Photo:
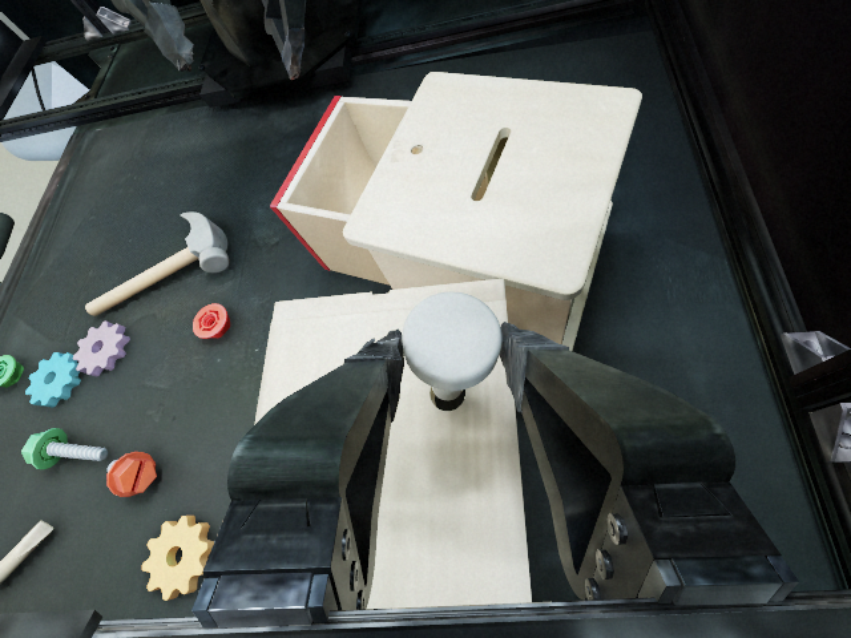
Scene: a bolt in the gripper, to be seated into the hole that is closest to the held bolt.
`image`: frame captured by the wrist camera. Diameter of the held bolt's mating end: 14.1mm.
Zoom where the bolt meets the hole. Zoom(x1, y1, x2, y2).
zoom(370, 340, 510, 480)
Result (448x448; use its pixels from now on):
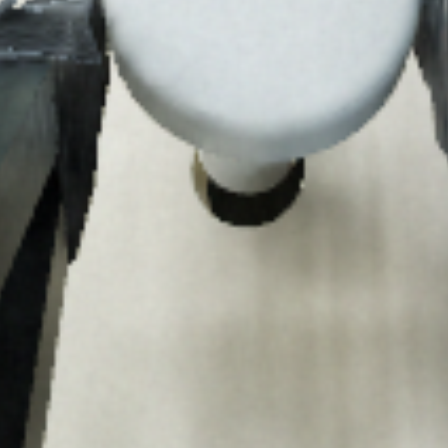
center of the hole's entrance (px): (247, 169)
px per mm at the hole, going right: 6.9
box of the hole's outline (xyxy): [191, 113, 304, 227]
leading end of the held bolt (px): (246, 147)
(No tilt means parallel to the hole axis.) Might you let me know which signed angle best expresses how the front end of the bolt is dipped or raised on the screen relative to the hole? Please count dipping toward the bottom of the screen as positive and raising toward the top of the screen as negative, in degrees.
+4°
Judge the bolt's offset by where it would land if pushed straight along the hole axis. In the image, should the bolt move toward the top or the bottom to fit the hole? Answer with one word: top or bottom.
bottom
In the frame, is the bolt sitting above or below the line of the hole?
Above
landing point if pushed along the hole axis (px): (250, 152)
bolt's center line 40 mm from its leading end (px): (257, 35)
